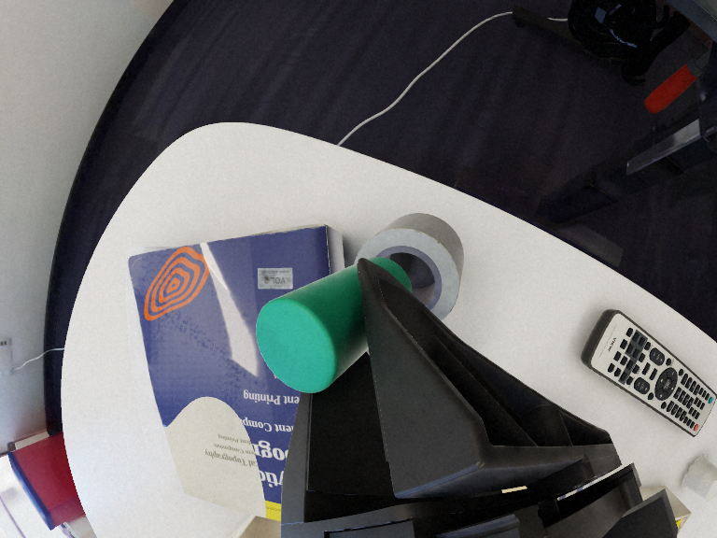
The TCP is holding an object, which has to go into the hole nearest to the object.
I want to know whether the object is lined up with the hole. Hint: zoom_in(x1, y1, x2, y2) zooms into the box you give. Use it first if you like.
zoom_in(210, 170, 480, 440)
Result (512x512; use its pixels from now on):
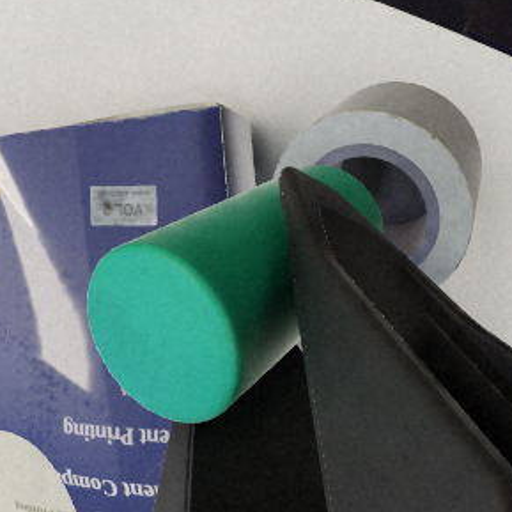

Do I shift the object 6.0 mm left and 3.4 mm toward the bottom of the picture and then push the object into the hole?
No. That move goes the wrong way. Tilt the object's back end 7.2° right and 6.5° toward the bottom of the picture, pivoting on its leading end. Shift the object 6.0 mm right and 3.4 mm toward the bottom of the picture. Then guide it straight in.
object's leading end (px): (324, 226)
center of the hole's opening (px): (367, 214)
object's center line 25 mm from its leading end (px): (271, 261)
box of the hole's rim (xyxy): [310, 156, 427, 268]
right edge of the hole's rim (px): (427, 223)
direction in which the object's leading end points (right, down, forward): [0.47, -0.21, 0.86]
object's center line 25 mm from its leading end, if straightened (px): (285, 277)
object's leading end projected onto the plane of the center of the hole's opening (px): (345, 199)
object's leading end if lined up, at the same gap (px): (349, 244)
